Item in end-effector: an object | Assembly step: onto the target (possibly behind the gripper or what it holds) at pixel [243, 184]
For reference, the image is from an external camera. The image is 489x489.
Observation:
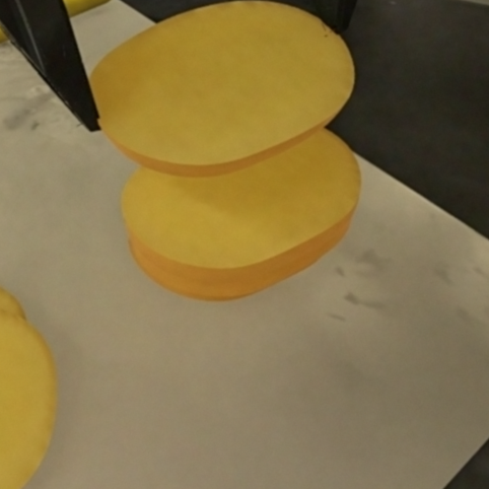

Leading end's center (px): (220, 89)
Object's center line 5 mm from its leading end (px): (222, 75)
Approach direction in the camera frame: [0.11, 0.66, 0.75]
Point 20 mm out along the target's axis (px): (247, 134)
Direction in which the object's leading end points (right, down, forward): [0.02, 0.54, 0.84]
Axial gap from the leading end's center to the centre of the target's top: 26 mm
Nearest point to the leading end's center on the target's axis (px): (248, 116)
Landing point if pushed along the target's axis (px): (219, 156)
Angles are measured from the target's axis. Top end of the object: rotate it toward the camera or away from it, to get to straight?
Away
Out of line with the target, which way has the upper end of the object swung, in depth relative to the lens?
Toward the lens
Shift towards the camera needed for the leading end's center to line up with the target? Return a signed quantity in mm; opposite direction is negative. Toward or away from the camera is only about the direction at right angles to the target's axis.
11
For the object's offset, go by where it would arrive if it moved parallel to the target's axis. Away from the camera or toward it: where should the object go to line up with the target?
Toward it
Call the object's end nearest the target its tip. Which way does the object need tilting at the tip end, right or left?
Right
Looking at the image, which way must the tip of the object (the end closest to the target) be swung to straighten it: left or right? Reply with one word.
right
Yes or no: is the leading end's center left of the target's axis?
Yes
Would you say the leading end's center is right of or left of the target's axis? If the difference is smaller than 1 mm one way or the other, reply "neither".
Left
